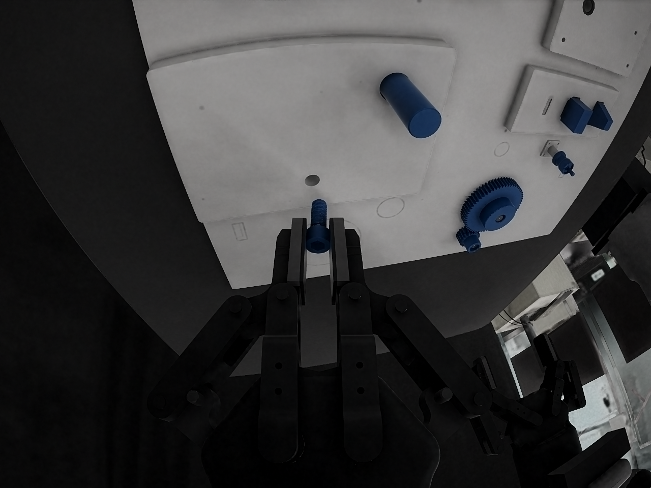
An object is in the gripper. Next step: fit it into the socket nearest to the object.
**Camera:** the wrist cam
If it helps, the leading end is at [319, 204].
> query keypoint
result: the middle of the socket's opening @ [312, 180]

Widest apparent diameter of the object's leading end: 15 px
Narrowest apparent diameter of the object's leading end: 11 px
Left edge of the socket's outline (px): [304, 182]
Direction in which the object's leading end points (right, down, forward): [0.01, -0.78, 0.62]
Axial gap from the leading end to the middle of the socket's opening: 24.4 mm
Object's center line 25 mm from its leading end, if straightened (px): [328, 241]
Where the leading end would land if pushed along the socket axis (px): [311, 175]
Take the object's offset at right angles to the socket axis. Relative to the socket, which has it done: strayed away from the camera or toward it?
toward
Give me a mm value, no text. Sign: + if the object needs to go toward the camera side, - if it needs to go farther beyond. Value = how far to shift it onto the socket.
-4.2
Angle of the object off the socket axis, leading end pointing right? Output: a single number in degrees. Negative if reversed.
11
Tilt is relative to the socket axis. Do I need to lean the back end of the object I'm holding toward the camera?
No.
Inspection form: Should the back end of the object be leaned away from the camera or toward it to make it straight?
The back end should be leaned 4° away from the camera.
